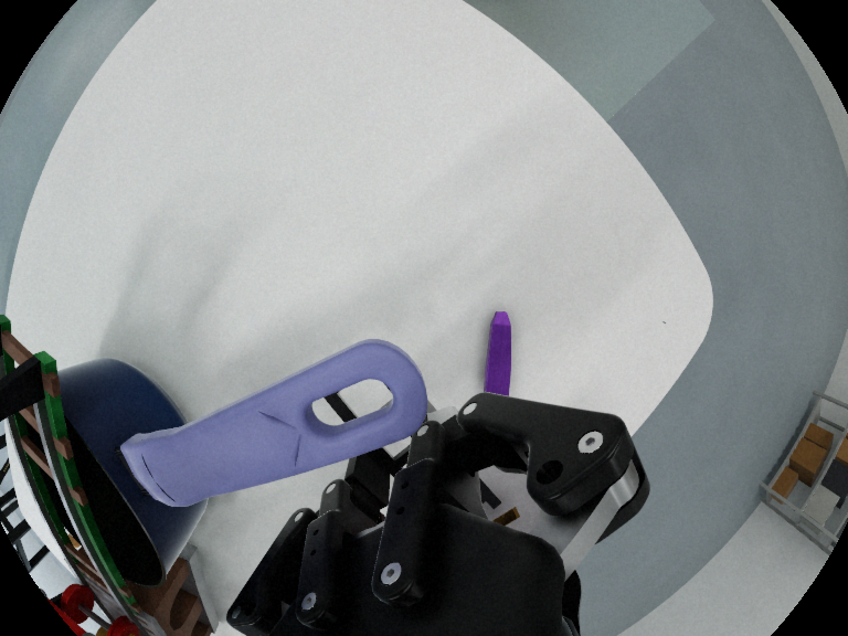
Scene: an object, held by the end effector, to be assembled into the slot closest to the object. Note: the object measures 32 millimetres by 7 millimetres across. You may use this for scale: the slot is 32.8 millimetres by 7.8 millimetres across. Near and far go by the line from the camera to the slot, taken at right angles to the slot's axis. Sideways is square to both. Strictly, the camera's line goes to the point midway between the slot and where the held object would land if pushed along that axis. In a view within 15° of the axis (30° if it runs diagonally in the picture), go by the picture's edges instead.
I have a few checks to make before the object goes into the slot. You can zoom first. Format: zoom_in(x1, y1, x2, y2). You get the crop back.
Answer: zoom_in(360, 340, 580, 560)
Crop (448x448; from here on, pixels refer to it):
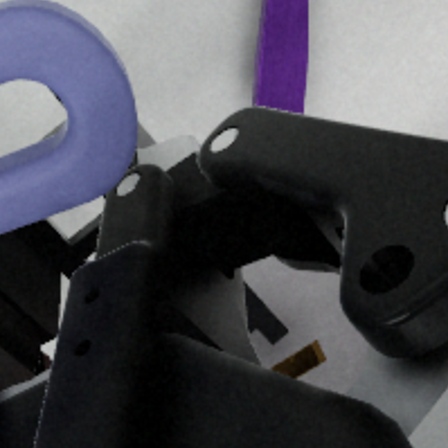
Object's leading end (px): (240, 364)
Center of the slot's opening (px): (264, 384)
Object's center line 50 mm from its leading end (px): (129, 248)
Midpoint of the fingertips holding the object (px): (79, 178)
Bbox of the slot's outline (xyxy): [211, 344, 319, 422]
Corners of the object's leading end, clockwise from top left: (191, 393), (279, 321), (290, 331), (199, 406)
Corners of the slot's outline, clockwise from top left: (211, 402), (311, 344), (319, 362), (216, 422)
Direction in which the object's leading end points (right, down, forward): [0.60, 0.79, 0.08]
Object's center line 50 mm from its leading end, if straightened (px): (129, 259)
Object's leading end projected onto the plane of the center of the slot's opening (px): (251, 373)
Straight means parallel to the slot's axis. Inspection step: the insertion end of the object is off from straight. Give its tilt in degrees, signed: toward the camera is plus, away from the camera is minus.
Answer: 5°
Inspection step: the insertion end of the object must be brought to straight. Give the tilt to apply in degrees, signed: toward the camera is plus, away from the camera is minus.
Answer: -5°
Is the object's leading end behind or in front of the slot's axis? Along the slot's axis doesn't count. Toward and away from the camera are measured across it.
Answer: Behind
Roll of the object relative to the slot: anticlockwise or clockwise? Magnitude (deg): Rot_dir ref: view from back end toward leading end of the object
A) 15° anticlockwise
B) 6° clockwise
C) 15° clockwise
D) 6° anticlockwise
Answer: A
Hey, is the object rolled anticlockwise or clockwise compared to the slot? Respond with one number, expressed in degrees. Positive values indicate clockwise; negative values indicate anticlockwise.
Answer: -15
